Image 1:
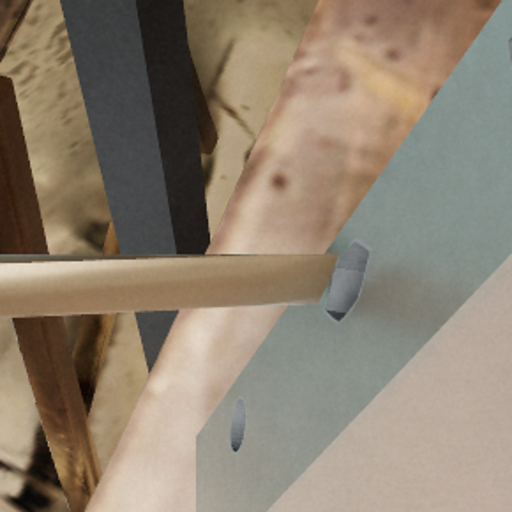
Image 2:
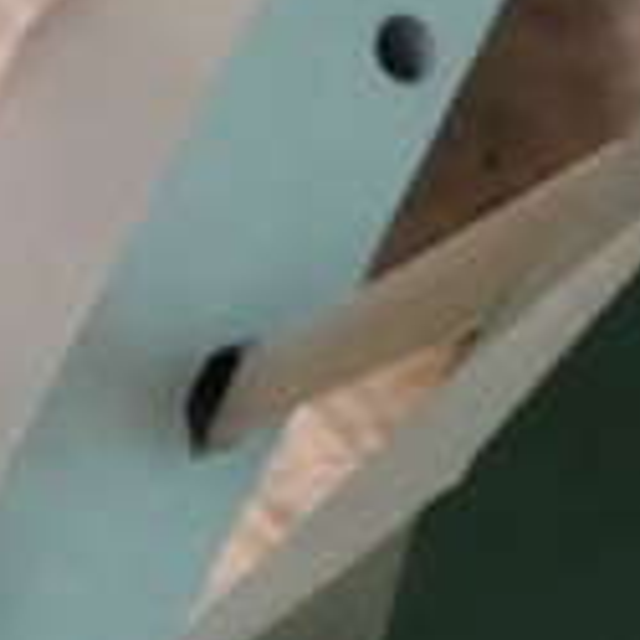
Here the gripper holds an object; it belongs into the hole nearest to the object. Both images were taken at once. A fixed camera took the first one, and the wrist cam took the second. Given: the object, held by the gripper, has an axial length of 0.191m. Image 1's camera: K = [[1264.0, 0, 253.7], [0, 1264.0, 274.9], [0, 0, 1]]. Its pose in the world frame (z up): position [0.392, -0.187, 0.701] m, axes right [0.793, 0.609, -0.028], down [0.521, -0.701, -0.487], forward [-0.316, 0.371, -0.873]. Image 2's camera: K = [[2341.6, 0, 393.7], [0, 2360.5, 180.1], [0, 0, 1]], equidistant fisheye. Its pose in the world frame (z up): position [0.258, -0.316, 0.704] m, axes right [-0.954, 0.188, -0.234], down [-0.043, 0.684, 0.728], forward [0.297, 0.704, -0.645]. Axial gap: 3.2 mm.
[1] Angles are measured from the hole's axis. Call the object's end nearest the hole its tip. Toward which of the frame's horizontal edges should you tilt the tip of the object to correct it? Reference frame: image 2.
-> Toward the top edge

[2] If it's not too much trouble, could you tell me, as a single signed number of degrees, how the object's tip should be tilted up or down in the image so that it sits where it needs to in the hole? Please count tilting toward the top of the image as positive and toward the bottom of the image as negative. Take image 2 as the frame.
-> +9.9°

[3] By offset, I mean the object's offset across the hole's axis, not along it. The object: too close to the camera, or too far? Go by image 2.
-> Too close

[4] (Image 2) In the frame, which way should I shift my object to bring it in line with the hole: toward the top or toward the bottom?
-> top

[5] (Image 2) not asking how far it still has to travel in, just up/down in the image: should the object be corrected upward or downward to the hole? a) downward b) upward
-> b
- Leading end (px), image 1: (327, 279)
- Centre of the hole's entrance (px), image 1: (346, 281)
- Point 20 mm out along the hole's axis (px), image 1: (195, 260)
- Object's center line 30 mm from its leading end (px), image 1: (86, 284)
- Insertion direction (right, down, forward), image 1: [0.95, 0.13, 0.27]
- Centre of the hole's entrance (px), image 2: (224, 398)
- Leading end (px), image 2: (224, 404)
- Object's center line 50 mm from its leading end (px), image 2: (464, 282)
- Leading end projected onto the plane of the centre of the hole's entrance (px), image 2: (211, 405)
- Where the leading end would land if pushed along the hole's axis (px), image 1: (351, 282)

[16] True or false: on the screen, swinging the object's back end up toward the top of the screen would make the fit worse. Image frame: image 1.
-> False

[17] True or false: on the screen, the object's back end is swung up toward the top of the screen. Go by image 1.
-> False
